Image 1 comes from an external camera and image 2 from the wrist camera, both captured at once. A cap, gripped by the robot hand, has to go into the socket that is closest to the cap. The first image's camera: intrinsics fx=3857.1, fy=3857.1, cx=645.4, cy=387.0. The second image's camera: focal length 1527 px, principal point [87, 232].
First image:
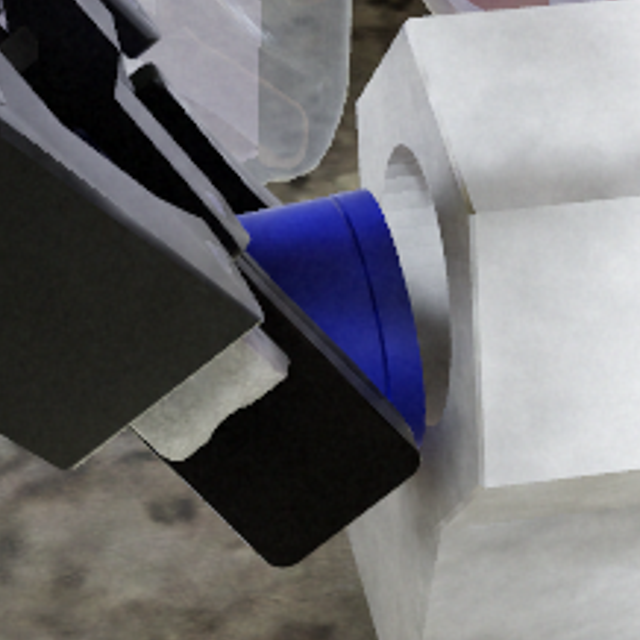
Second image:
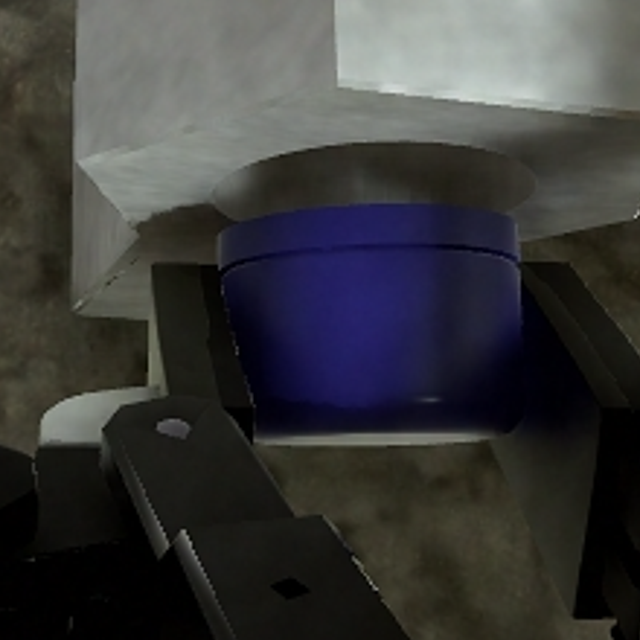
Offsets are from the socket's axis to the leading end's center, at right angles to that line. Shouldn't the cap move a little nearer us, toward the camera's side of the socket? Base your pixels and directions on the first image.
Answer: Yes
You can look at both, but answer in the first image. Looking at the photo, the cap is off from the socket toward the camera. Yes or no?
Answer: No
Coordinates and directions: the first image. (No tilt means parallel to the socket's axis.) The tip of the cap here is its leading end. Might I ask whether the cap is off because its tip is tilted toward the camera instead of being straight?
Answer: Yes
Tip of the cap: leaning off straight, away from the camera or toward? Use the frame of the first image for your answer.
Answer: Toward
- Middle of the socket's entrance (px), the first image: [415, 285]
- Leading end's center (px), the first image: [389, 319]
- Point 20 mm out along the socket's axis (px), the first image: [248, 303]
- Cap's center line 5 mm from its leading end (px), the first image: [348, 327]
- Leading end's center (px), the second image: [364, 233]
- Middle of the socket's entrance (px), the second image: [371, 194]
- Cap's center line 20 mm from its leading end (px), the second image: [373, 421]
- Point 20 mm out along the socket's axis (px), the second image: [379, 382]
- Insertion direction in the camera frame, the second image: [0.01, -0.96, 0.28]
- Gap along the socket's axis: 0.31 cm
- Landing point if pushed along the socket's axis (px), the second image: [363, 206]
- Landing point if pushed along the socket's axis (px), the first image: [414, 316]
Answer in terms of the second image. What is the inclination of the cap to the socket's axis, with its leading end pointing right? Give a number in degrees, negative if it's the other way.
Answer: 0
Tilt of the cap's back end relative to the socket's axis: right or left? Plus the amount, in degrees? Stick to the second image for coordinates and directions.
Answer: 0 deg
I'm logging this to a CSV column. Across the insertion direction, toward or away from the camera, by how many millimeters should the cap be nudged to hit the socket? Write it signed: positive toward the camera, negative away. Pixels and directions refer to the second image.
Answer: 4.3
